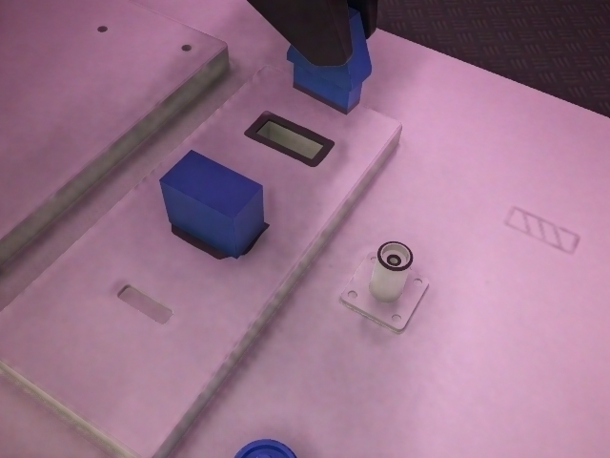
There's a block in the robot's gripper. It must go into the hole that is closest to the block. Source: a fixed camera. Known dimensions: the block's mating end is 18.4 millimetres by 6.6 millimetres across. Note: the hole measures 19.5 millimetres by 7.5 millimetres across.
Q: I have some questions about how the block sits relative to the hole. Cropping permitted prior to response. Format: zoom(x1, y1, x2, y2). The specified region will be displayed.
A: zoom(230, 30, 430, 230)
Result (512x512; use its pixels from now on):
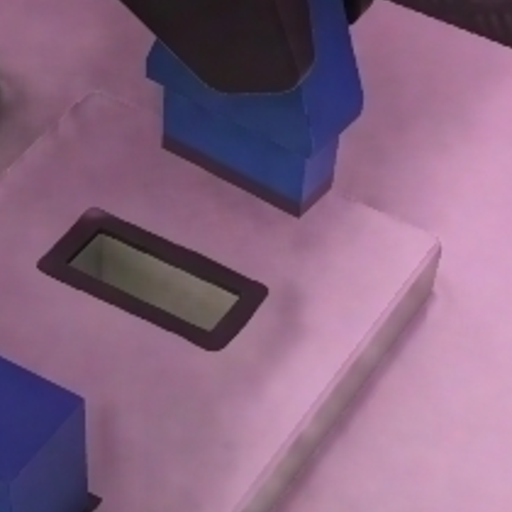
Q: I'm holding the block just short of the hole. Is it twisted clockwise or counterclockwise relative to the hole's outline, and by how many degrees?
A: Clockwise, 5.1 degrees.
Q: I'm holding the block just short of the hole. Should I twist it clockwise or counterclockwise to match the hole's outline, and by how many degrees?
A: Counterclockwise, 5.1 degrees.
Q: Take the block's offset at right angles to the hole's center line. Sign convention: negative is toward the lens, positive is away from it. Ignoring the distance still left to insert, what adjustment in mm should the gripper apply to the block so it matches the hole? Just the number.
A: -6.2
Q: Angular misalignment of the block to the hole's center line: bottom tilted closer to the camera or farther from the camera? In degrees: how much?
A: 0.0 degrees
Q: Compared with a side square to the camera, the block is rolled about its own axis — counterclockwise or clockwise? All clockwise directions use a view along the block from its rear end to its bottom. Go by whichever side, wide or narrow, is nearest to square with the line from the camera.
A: Clockwise
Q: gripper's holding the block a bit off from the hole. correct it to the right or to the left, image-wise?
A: to the left
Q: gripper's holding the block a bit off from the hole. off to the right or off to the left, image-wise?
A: to the right
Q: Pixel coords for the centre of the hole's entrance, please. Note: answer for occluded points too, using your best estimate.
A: (153, 277)
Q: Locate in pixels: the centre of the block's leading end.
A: (246, 167)
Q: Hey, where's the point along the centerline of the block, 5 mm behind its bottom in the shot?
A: (249, 130)
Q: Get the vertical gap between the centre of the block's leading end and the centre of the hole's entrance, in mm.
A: 11.5
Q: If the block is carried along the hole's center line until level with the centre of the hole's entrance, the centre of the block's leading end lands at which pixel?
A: (238, 245)
